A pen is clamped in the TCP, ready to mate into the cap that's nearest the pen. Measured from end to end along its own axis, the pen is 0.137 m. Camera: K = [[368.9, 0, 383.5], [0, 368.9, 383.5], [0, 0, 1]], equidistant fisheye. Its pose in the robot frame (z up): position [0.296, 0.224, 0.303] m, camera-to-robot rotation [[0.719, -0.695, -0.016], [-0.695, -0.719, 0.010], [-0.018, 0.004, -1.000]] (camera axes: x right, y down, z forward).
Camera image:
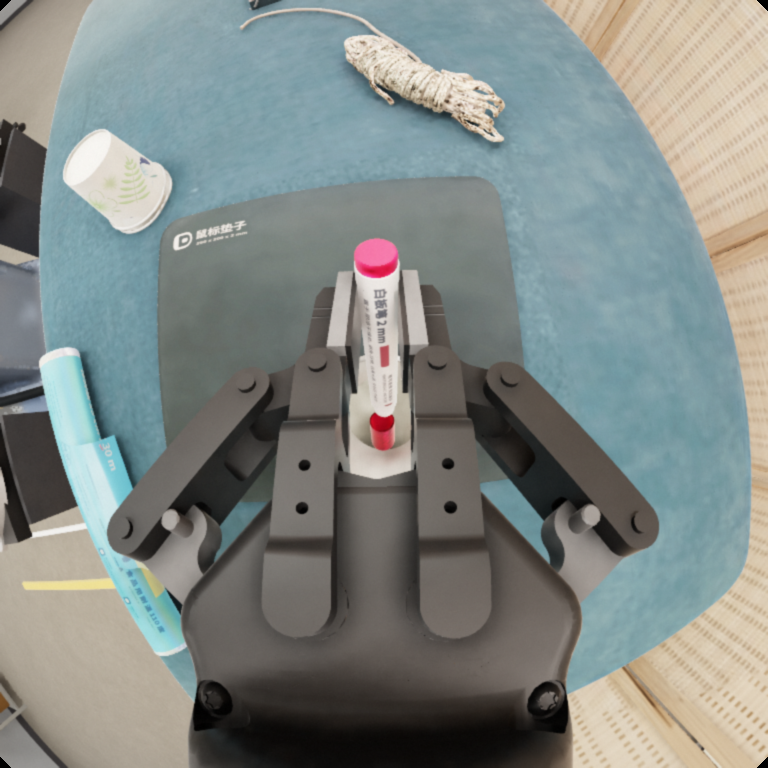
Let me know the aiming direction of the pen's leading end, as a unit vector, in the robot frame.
[-0.30, -0.31, -0.90]
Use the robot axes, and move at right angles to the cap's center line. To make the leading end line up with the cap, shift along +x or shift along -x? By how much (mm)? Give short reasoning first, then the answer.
Move right ≈ -1.9 mm, along [0.75, -0.66, -0.02]
Move to the far side ≈ -1.6 mm, along [0.54, 0.64, -0.54]
x: -1.9 × 0.75 + -1.6 × 0.54 = -2.3 mm
Answer: -x, 2.3 mm
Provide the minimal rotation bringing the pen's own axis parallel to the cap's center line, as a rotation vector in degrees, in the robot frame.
[-5, 5, 0]
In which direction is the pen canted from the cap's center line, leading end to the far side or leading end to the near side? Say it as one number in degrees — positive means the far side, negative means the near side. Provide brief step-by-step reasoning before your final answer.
If it were straight, the pen would be seen about 28° from end-on
It's seen about 21° from end-on
Its back end leans 28 - 21 = 7° to the near side, so its leading end points to the far side
Answer: +7
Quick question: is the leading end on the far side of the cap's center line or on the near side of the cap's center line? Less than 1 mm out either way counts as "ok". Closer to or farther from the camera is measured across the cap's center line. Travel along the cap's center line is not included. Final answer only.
far side
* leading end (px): (384, 415)
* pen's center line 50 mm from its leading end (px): (382, 379)
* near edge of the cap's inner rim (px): (382, 430)
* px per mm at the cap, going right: 1.6
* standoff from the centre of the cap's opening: 4.1 mm
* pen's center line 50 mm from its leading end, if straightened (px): (382, 368)
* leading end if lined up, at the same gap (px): (381, 417)
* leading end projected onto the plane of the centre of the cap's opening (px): (384, 418)
